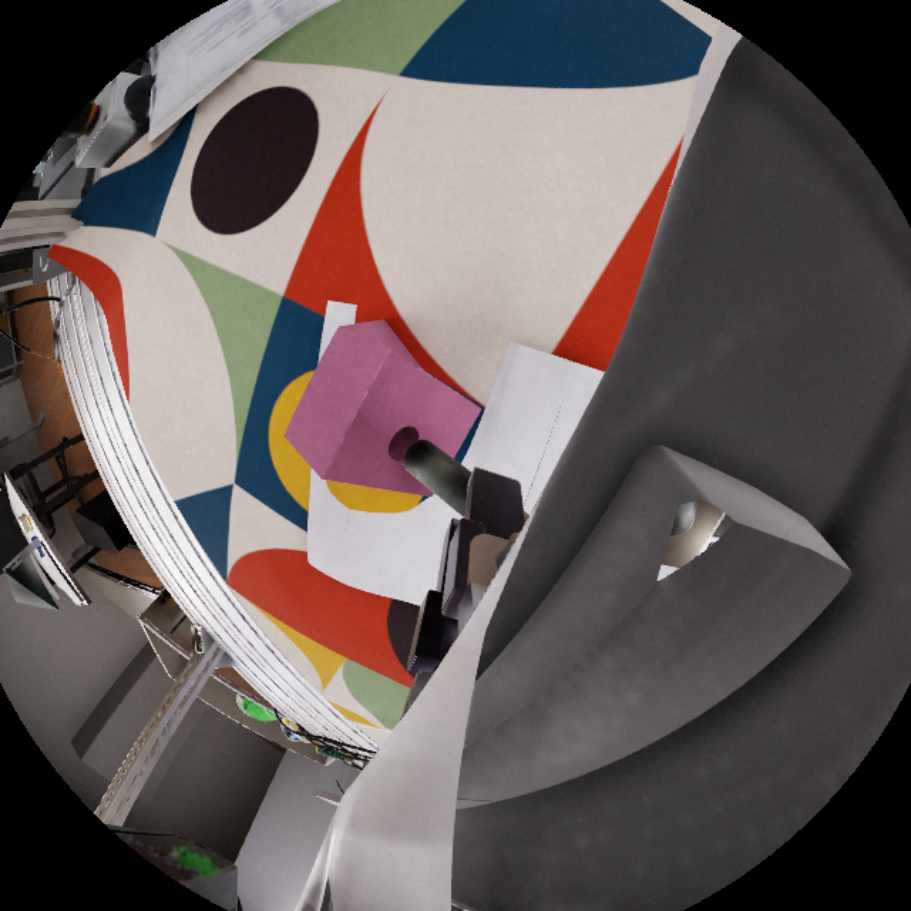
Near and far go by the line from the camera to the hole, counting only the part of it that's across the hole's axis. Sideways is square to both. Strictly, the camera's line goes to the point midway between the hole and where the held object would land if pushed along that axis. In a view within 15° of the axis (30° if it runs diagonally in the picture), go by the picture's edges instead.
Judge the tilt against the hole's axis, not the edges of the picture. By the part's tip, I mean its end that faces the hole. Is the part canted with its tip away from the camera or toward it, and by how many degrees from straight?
Tip toward the camera, 4°

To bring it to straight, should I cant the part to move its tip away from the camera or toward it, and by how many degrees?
Tip away from the camera, 4°

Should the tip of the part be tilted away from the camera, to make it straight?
Yes

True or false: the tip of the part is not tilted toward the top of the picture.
False

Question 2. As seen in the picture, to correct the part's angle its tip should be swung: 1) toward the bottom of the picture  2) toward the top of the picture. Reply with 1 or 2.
1

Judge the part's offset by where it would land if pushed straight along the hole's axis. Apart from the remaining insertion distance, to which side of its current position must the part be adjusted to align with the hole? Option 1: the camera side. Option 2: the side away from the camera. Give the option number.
1

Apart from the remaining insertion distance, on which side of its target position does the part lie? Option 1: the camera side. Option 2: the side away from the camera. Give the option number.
2

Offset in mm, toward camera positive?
-1.8 mm
